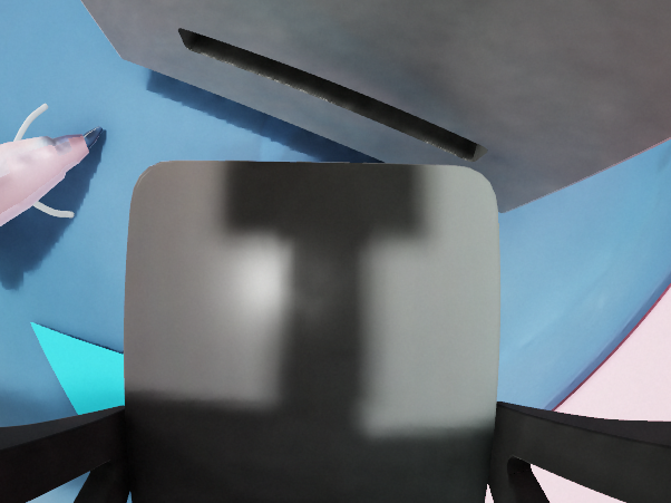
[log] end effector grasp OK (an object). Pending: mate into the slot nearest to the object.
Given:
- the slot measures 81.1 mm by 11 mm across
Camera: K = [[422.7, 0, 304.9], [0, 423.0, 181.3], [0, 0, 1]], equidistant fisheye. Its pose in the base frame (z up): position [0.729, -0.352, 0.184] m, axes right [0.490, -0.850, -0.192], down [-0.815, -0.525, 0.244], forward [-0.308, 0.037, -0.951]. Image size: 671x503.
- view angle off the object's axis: 75°
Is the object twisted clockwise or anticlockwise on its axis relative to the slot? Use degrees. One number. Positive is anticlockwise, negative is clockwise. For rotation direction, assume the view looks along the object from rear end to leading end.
0
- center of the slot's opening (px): (326, 90)
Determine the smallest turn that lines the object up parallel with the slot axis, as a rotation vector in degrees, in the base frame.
[-11, -1, -19]
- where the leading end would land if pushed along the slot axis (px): (348, 92)
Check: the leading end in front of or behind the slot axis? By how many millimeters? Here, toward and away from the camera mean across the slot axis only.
4.0 mm in front
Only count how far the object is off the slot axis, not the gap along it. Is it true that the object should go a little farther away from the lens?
Yes
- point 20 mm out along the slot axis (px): (292, 164)
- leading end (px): (316, 165)
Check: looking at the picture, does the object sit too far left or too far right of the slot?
Too far right
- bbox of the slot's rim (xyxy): [176, 26, 490, 163]
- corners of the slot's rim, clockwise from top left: (176, 26), (490, 149), (472, 163), (186, 49)
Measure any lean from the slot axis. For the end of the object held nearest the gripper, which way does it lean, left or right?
right
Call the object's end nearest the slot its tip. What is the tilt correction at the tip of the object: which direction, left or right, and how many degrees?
Right, 22°
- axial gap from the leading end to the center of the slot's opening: 19.1 mm
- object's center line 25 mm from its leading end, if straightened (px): (268, 273)
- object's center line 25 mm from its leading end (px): (314, 283)
